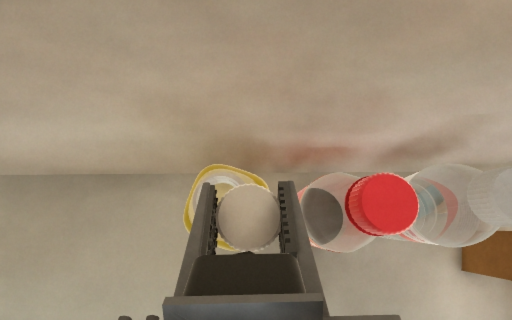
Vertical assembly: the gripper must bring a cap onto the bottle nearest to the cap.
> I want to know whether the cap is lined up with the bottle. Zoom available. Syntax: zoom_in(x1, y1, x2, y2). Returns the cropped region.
zoom_in(150, 120, 340, 310)
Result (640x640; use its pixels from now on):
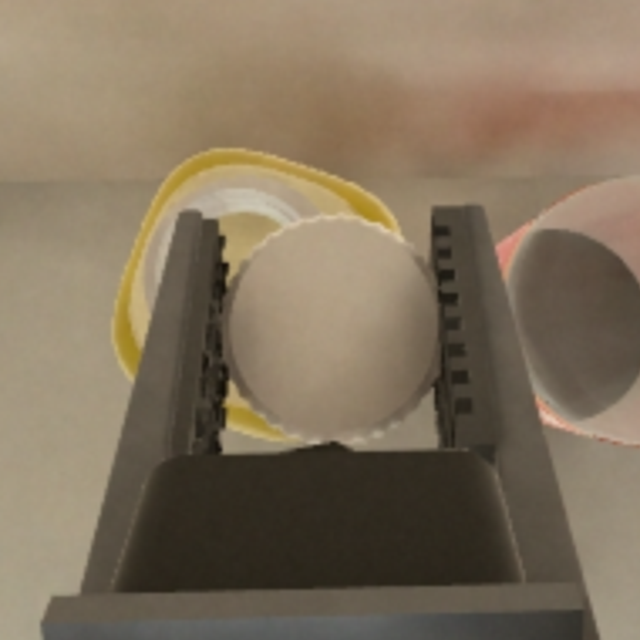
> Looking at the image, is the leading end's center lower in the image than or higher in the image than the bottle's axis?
lower
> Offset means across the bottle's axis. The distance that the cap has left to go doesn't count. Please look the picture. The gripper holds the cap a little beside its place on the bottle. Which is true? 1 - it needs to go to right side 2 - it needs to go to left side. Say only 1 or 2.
2
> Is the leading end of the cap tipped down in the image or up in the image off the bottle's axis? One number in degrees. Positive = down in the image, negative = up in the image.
5.1
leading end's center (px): (334, 337)
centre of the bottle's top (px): (236, 267)
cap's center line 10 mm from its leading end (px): (334, 328)
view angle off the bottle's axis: 7.6 deg
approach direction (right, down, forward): [-0.02, 0.22, 0.98]
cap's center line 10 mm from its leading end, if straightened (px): (334, 335)
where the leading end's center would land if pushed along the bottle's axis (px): (334, 339)
